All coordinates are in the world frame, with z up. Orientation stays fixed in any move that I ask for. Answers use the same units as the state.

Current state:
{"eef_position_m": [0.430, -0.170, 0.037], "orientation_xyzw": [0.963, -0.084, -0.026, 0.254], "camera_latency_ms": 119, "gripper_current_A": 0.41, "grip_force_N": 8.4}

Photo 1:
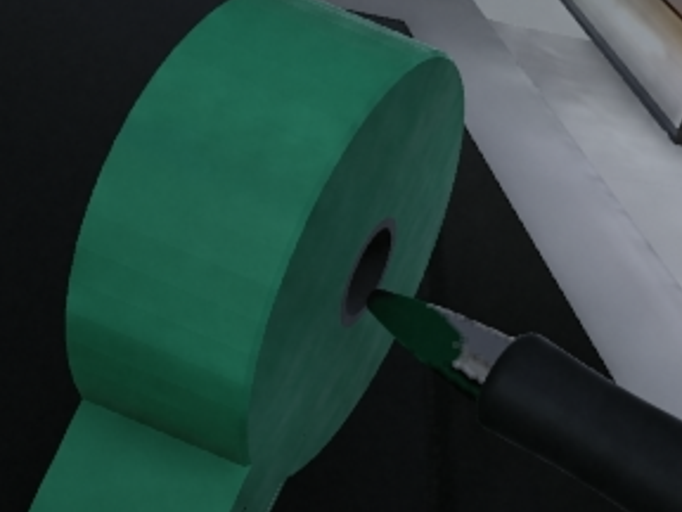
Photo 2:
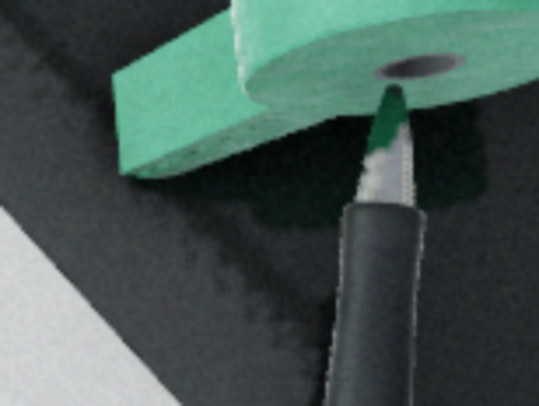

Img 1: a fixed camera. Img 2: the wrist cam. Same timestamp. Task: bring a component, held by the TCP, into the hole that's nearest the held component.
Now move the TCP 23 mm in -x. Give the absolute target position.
[0.407, -0.170, 0.037]
